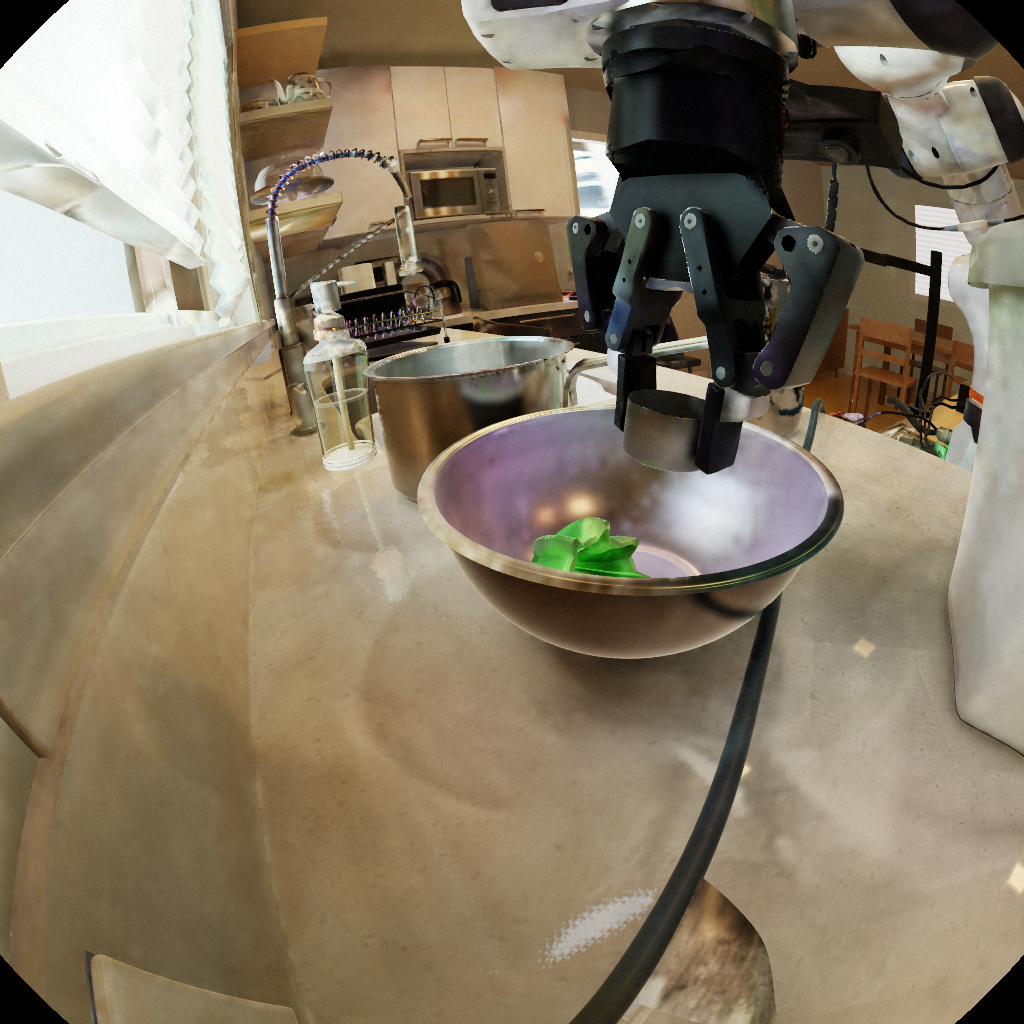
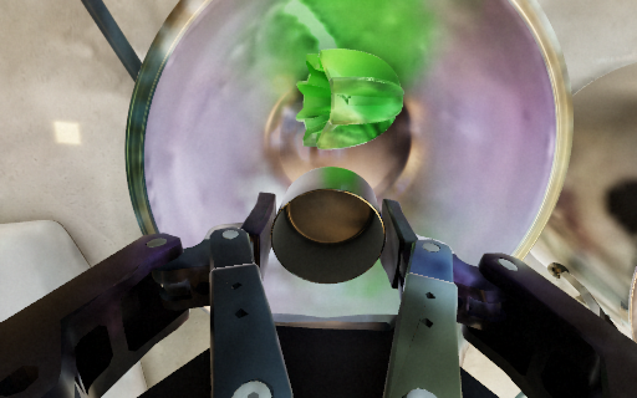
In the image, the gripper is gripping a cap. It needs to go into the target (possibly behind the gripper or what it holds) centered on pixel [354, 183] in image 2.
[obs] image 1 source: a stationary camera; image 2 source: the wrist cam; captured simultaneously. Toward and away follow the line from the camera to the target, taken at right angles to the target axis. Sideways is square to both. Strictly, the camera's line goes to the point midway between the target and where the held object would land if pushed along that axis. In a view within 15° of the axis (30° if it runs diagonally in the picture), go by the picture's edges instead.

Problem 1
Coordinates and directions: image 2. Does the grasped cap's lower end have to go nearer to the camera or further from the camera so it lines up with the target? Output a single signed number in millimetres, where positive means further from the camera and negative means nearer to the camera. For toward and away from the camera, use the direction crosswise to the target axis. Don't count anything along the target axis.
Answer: -4.2
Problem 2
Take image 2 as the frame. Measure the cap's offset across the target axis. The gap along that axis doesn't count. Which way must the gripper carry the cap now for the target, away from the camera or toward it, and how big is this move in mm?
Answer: Toward the camera, 4.2 mm.
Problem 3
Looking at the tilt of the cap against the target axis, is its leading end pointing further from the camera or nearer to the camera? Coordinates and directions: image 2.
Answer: Nearer
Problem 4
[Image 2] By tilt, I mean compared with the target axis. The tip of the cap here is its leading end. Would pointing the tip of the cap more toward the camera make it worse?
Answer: Yes
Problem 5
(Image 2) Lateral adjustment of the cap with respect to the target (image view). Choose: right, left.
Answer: Right
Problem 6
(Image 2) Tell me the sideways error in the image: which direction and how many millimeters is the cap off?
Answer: Left, 14.7 mm
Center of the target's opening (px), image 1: (632, 464)
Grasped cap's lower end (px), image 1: (665, 454)
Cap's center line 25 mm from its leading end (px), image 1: (673, 403)
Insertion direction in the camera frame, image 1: [0.10, 0.87, 0.48]
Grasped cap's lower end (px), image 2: (329, 208)
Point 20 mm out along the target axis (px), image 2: (363, 198)
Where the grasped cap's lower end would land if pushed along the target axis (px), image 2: (328, 203)
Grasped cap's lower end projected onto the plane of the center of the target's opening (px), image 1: (664, 465)
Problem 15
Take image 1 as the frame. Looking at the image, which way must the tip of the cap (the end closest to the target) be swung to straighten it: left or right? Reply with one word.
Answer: right
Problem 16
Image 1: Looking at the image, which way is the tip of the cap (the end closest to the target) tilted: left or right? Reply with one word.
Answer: left
